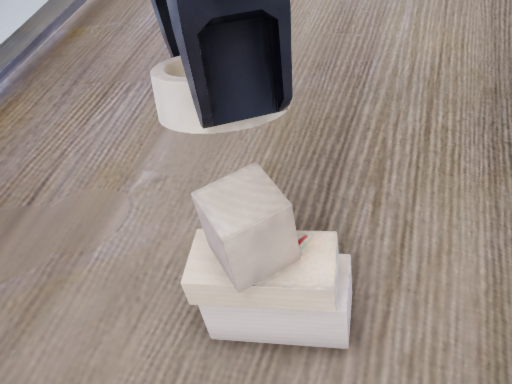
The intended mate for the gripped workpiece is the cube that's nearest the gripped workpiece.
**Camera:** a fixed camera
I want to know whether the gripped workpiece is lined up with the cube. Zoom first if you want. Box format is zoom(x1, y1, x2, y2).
zoom(130, 20, 390, 280)
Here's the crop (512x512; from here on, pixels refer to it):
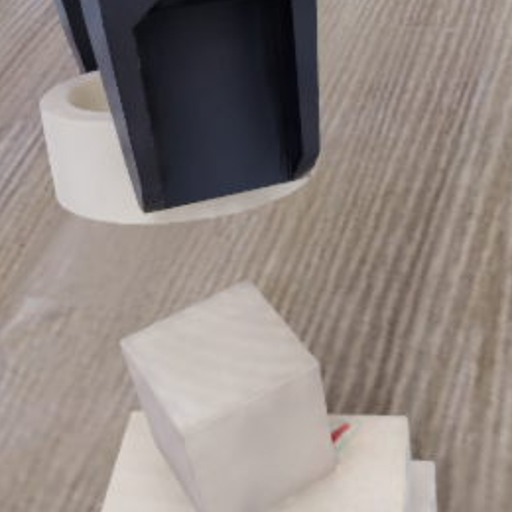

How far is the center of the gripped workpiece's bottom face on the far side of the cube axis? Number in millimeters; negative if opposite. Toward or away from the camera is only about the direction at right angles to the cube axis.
0.1

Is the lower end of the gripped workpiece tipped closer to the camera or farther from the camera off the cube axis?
closer

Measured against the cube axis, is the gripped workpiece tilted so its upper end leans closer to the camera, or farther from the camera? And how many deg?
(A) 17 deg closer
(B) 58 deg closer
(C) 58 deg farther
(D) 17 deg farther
D
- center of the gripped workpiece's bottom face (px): [186, 177]
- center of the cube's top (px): [216, 350]
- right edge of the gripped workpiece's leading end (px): [315, 160]
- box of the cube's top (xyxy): [115, 275, 324, 436]
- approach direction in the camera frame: [0.16, 0.71, 0.69]
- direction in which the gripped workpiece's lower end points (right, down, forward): [0.10, 0.89, 0.44]
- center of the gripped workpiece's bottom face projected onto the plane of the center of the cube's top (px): [227, 347]
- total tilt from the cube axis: 18 deg
